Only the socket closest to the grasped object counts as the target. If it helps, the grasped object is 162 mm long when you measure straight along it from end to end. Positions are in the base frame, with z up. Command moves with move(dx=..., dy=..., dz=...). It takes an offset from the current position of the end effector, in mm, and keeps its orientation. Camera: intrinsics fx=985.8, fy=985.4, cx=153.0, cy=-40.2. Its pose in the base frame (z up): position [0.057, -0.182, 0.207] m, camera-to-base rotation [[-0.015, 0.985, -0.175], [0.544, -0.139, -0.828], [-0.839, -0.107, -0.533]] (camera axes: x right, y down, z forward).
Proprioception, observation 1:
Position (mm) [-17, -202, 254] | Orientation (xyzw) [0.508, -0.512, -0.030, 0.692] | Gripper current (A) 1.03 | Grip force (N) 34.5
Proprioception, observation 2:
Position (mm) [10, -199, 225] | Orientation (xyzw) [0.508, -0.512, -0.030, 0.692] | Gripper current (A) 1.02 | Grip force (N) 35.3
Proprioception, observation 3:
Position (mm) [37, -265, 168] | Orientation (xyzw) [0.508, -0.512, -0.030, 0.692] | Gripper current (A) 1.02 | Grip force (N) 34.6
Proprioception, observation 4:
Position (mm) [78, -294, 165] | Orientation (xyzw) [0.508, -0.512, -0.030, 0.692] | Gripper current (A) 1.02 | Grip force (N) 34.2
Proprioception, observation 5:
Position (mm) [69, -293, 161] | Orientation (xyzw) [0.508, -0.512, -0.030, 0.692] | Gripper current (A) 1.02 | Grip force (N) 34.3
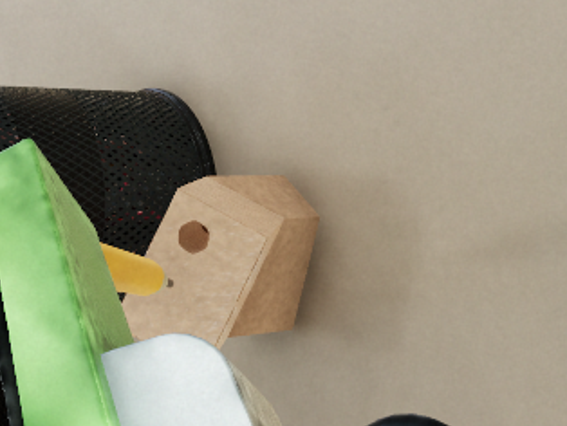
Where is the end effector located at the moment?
[69, -293, 161]

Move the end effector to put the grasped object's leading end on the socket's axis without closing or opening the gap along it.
move(dx=-8, dy=1, dz=-1)

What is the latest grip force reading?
34.3 N

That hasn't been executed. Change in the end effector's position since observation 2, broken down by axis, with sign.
[59, -94, -64]
